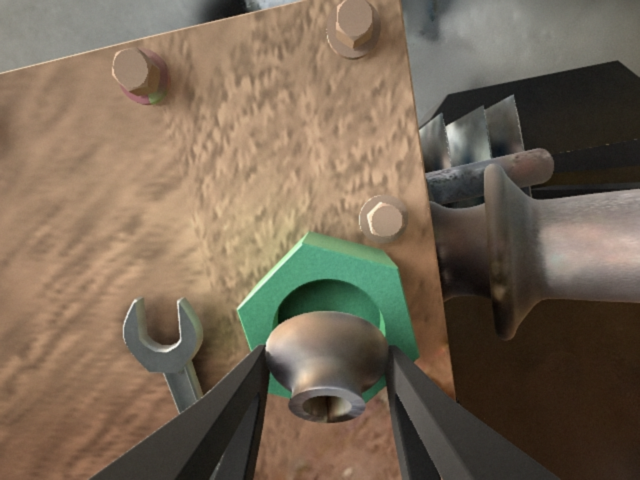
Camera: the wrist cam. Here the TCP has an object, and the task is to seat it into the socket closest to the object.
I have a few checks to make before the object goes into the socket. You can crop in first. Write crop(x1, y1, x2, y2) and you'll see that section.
crop(180, 190, 440, 450)
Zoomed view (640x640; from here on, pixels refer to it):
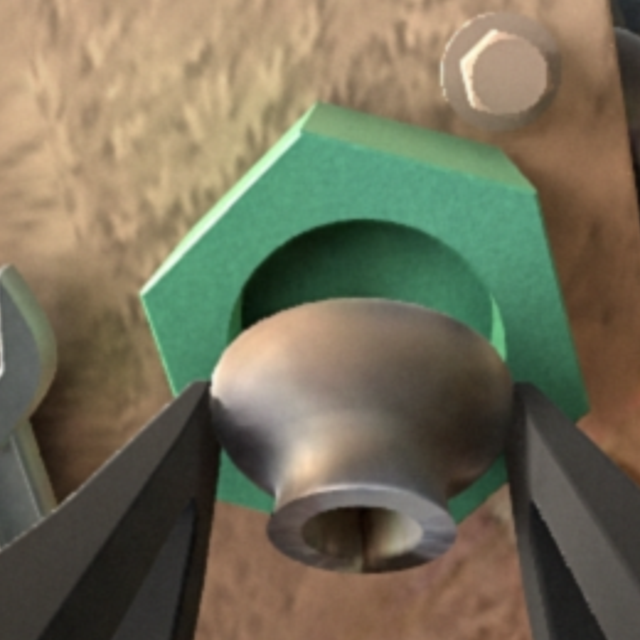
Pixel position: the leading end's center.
(361, 385)
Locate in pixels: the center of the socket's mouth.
(364, 353)
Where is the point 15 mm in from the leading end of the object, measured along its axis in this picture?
(361, 489)
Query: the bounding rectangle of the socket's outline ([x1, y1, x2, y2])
[227, 219, 505, 479]
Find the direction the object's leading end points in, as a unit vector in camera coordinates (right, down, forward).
[0.02, -0.60, 0.80]
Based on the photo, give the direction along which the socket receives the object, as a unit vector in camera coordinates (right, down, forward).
[0.04, -0.16, 0.99]
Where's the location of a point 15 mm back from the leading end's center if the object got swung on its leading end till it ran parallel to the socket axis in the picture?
(359, 448)
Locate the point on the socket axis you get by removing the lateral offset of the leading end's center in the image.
(363, 388)
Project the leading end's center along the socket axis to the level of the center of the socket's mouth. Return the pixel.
(362, 350)
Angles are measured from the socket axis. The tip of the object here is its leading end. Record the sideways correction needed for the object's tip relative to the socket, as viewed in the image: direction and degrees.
Right, 1.9°
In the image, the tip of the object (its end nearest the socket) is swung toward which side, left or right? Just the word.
left
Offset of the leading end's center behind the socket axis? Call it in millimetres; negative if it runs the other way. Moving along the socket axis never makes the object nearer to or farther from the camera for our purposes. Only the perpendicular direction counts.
-0.6
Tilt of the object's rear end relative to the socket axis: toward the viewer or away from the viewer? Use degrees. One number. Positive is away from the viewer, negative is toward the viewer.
28.0
